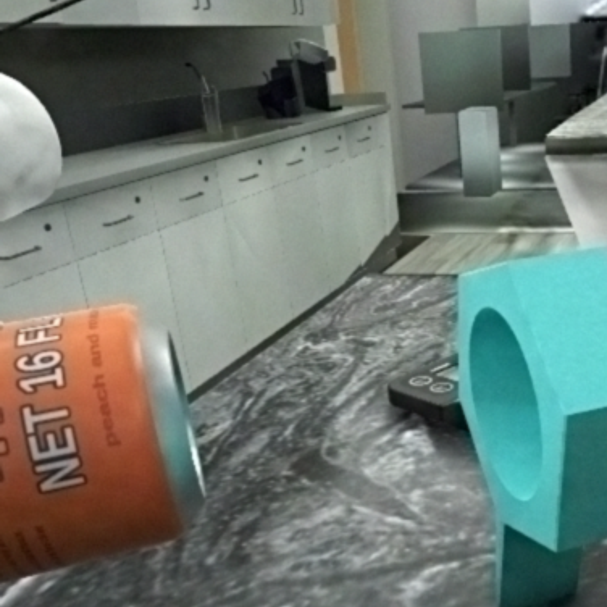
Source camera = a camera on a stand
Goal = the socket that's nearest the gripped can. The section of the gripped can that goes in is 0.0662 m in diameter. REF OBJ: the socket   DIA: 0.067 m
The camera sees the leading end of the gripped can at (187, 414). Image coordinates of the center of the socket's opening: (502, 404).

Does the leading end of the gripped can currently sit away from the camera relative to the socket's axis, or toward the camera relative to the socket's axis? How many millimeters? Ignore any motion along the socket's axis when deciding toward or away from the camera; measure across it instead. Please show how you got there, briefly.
Leading end at (187, 414), socket at (502, 404)
Gap along the axis ≈ 98.8 mm
Pushed straight in, it lands at (513, 352)
Its miss has a component of 21.3 px toward the camera
Scale that way ≈ 0.99 px/mm
Offset = 21.3 / 0.99 = 21.5 mm
Answer: Toward, 21.5 mm
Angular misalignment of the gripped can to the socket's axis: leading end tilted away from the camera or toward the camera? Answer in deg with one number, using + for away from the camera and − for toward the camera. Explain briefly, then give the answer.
If it were straight, the gripped can would be seen about 91° from end-on
It's seen about 92° from end-on
Its rear end leans 92 - 91 = 1° away from the camera, so its leading end points toward the camera
Answer: -1
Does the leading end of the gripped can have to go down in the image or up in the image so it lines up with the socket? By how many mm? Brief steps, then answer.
Leading end at (187, 414), socket at (502, 404)
Gap along the axis ≈ 98.8 mm
Pushed straight in, it lands at (513, 352)
Its miss has a component of 48.5 px up in the image
Scale that way ≈ 3.03 px/mm
Offset = 48.5 / 3.03 = 16.0 mm
Answer: Down, 16.0 mm
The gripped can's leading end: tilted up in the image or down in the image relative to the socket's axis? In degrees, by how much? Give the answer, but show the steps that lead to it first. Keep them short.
Leading end at (187, 414)
30 mm back along its center line: (70, 438)
If it were straight, that would be at (69, 436)
The difference has a component of 2.1 px down in the image
At about 3.72 px/mm, that's 2.1 / 3.72 = 0.6 mm
Its rear end leans asin(0.6 / 30) = 1° that way, so its leading end points up in the image
Answer: Up, 1°
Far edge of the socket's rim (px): (474, 407)
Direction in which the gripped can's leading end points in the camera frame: [0.93, -0.20, 0.32]
